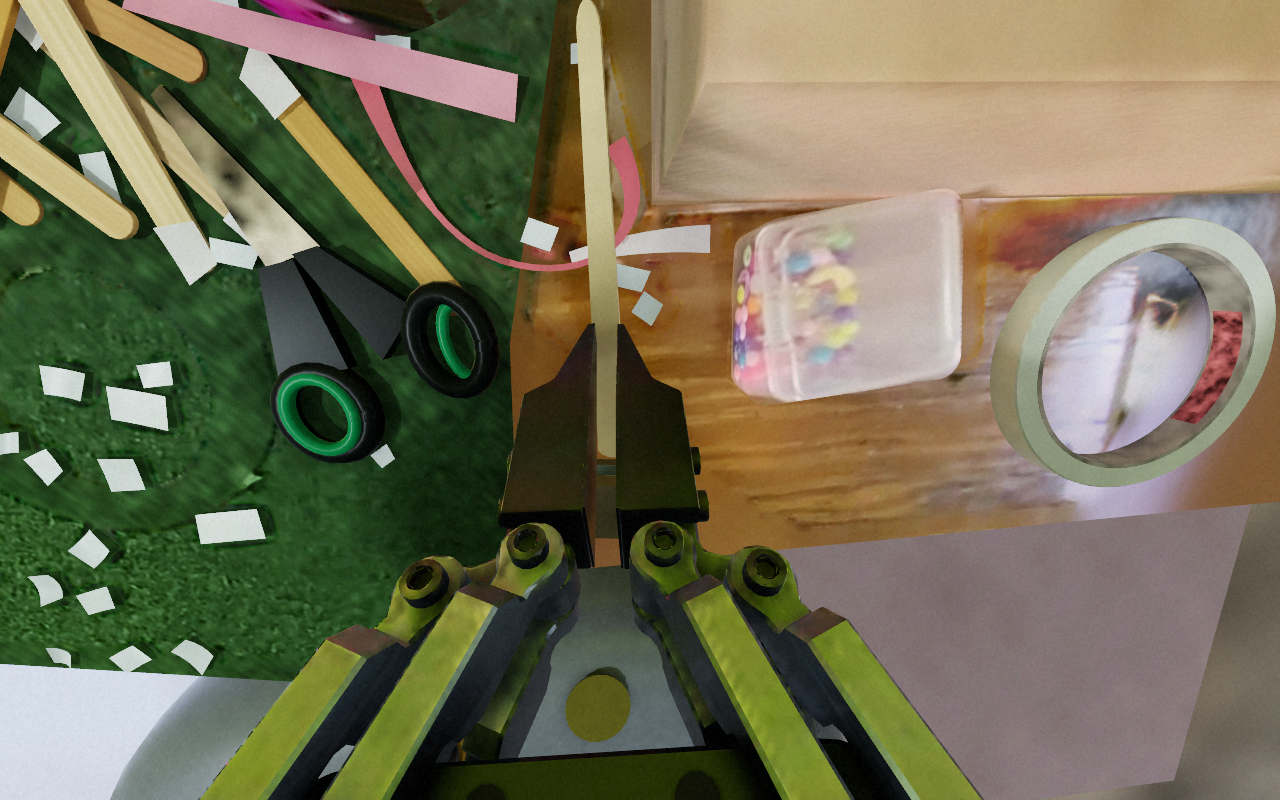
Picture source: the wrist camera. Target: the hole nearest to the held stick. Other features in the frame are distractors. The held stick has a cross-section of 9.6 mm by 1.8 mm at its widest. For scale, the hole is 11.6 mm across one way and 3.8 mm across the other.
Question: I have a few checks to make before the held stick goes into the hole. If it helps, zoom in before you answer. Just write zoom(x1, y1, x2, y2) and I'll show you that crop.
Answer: zoom(540, 370, 680, 510)
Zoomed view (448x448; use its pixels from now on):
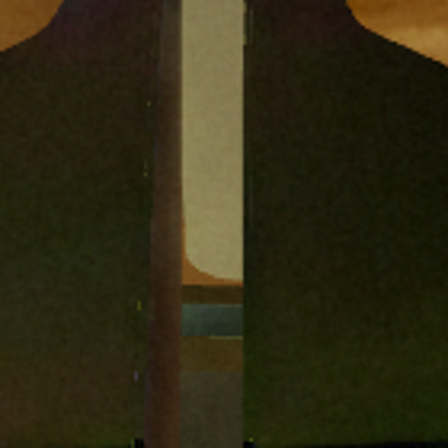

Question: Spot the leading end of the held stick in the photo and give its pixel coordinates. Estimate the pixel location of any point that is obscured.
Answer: [235, 275]

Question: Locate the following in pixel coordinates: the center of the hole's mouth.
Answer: [193, 319]

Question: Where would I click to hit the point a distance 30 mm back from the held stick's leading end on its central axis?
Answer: [221, 37]

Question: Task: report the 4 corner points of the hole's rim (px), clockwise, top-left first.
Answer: [138, 303], [251, 306], [249, 336], [134, 333]

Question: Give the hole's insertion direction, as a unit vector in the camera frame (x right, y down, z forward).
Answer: [-0.01, 0.72, 0.70]

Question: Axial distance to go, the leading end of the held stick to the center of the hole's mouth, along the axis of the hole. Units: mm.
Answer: 3 mm

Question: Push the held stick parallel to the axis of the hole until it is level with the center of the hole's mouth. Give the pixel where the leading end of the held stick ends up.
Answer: [236, 294]

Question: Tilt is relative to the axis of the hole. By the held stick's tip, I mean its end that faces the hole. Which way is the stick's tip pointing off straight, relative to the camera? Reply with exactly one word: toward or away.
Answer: toward

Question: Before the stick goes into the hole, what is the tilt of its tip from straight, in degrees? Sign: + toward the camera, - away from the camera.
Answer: +5°

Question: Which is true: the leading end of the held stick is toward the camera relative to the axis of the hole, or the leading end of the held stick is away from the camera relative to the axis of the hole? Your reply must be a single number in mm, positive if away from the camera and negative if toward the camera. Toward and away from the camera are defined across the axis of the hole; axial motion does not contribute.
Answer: +3

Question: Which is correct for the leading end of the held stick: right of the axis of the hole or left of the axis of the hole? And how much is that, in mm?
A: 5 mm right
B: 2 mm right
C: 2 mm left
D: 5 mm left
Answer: A
